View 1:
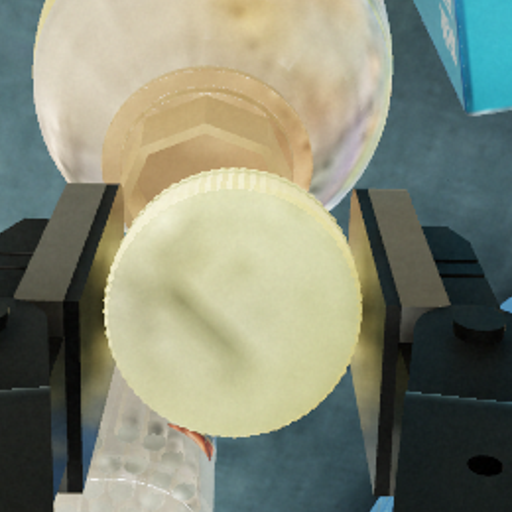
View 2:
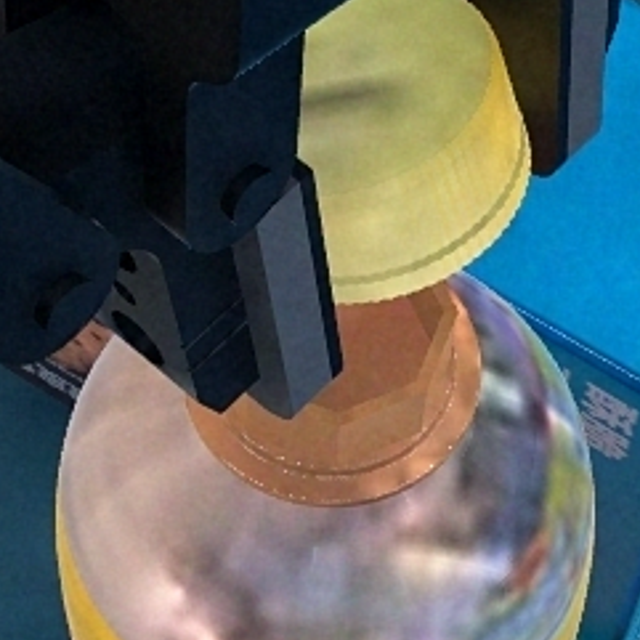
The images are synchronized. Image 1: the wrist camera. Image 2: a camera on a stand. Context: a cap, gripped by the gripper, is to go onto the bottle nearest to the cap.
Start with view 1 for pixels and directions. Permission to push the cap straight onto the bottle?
No. Tilt the cap's rear end 20 deg away from the camera, pivoting on its leading end. Shift the cap 4.0 mm left. Then slide it straight on.
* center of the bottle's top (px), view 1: (205, 205)
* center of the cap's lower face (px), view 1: (235, 288)
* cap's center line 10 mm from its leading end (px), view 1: (235, 306)
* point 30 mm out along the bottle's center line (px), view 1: (202, 324)
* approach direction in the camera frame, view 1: [-0.05, -0.40, 0.91]
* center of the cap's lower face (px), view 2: (372, 181)
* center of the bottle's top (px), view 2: (335, 313)
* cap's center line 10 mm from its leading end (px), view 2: (348, 107)
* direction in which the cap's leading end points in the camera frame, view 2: [0.17, 0.62, 0.76]
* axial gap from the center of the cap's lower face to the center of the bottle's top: 21.9 mm
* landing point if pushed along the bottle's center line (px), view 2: (362, 288)
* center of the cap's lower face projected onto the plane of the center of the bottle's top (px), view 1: (233, 205)
